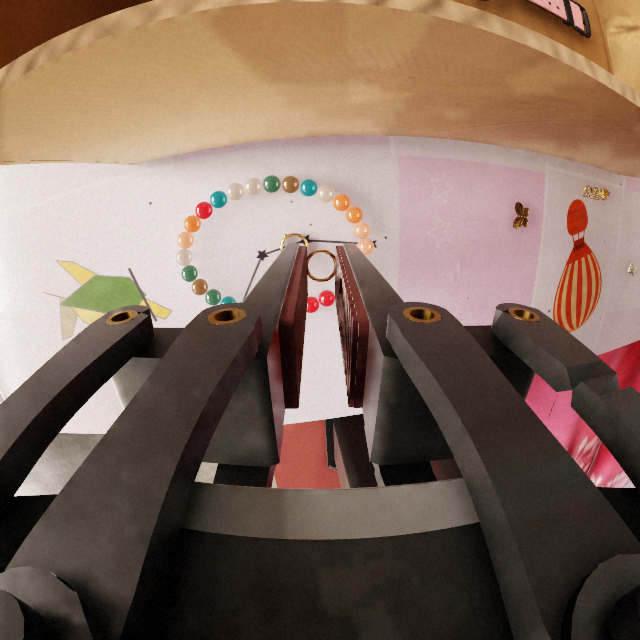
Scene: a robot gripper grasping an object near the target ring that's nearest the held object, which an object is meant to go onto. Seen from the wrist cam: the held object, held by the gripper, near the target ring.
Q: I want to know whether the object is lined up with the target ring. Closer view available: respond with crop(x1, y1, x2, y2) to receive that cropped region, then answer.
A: crop(250, 200, 370, 320)
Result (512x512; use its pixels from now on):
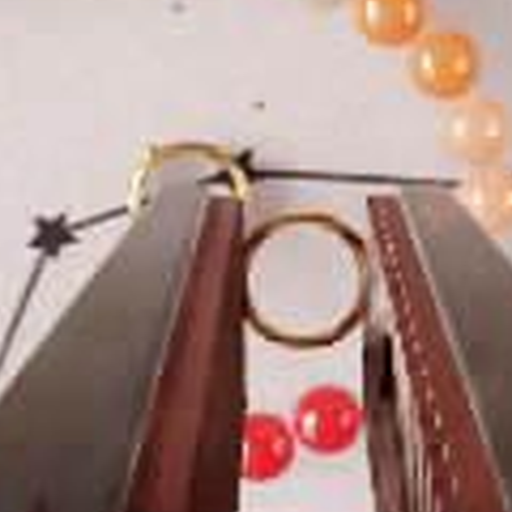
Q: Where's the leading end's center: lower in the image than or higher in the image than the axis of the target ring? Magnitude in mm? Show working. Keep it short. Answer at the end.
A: Leading end at [307, 278], target ring at [186, 198]
Gap along the axis ≈ 20.9 mm
Pushed straight on, it lands at [280, 230]
Its miss has a component of 35.0 px toward the bottom of the picture
Scale that way ≈ 9.32 px/mm
Offset = 35.0 / 9.32 = 3.8 mm
Answer: Lower, 3.8 mm
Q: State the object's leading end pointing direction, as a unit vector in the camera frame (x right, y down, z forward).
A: [0.00, -0.18, 0.98]
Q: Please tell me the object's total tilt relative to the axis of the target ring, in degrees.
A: 16 degrees
